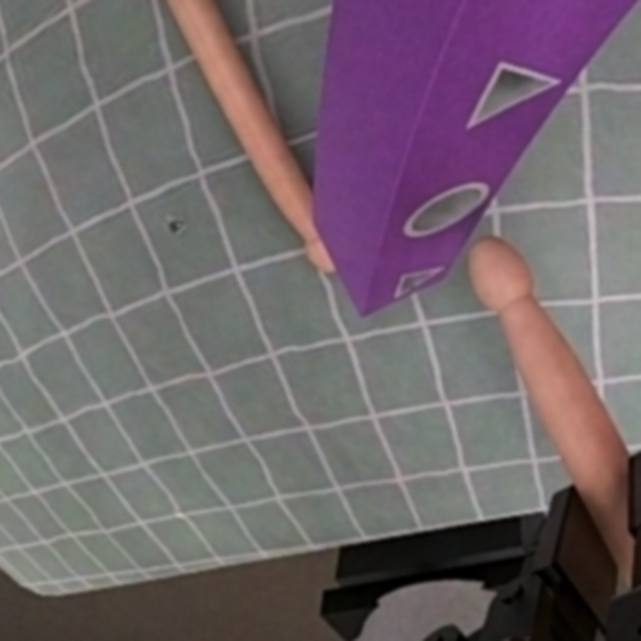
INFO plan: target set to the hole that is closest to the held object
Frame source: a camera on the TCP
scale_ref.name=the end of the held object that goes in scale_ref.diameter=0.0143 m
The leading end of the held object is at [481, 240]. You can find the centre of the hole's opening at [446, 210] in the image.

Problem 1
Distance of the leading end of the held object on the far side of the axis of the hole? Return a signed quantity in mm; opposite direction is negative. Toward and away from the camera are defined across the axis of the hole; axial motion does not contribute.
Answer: 8.5

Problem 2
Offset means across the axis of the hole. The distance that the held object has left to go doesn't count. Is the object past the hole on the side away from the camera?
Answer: Yes

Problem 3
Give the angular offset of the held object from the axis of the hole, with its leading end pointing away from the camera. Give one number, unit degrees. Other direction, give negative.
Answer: 5.2

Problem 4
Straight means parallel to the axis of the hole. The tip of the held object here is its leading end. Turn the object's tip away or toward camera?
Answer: toward
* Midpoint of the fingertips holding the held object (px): [623, 513]
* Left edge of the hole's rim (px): [412, 229]
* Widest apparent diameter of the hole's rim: 78 px
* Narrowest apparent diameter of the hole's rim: 25 px
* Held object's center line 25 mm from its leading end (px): [526, 325]
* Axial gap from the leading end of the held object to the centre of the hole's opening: 8.6 mm
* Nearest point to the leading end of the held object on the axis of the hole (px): [462, 239]
